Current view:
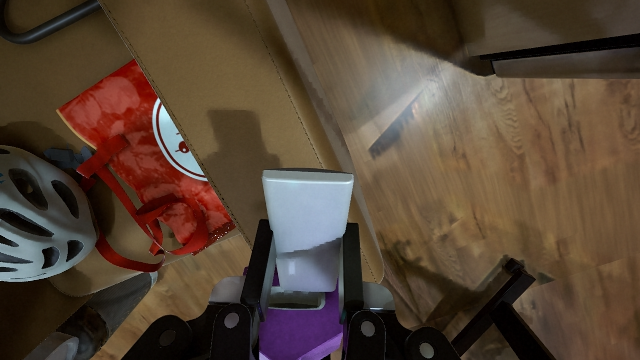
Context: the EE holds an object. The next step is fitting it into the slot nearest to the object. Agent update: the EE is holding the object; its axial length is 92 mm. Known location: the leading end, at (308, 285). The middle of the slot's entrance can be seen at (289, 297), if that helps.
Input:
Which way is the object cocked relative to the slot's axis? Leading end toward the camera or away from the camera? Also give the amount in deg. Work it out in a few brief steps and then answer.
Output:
If it were straight, the object would be seen about 24° from end-on
It's seen about 24° from end-on
Its tail end leans 24 - 24 = 0°
=> 0°
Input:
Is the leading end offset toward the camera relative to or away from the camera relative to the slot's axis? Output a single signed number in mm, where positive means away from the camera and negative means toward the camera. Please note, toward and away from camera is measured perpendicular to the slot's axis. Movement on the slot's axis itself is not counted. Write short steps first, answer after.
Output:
Leading end at (308, 285), slot at (289, 297)
Gap along the axis ≈ 5.5 mm
Pushed straight in, it lands at (308, 289)
Its miss has a component of 5.3 px away from the camera
Scale that way ≈ 1.67 px/mm
Offset = 5.3 / 1.67 = 3.2 mm
=> 3.2
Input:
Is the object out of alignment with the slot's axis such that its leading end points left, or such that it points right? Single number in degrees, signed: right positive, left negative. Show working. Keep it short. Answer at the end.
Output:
Leading end at (308, 285)
50 mm back along its center line: (307, 239)
If it were straight, that would be at (306, 238)
The difference has a component of 1.2 px right
At about 2.18 px/mm, that's 1.2 / 2.18 = 0.6 mm
Its tail end leans asin(0.6 / 50) = 1° that way, so its leading end points left
=> -1
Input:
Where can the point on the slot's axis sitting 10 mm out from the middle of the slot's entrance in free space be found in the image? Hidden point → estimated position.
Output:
(288, 290)
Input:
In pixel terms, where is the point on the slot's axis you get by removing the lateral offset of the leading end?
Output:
(289, 293)
